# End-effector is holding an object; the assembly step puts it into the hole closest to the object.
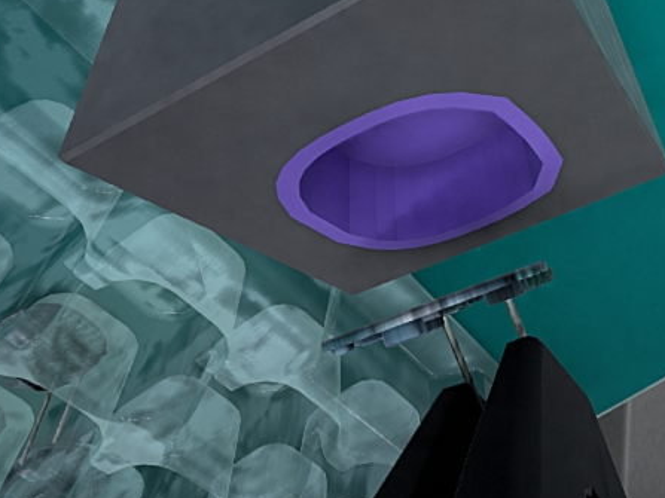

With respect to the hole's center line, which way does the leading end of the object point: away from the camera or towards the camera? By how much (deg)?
towards, 23°

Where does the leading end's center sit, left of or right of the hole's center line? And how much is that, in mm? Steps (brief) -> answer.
Leading end at (437,300), hole at (423,182)
Gap along the axis ≈ 15.3 mm
Pushed straight in, it lands at (426,180)
Its miss has a component of 3.8 px right
Scale that way ≈ 8.25 px/mm
Offset = 3.8 / 8.25 = 0.5 mm
So: right, 0.5 mm

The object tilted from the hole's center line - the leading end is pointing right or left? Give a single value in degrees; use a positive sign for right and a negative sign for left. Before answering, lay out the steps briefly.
Leading end at (437,300)
10 mm back along its center line: (467,396)
If it were straight, that would be at (445,399)
The difference has a component of 22.8 px right
At about 10.15 px/mm, that's 22.8 / 10.15 = 2.2 mm
Its tail end leans asin(2.2 / 10) = 13° that way, so its leading end points left
So: -13
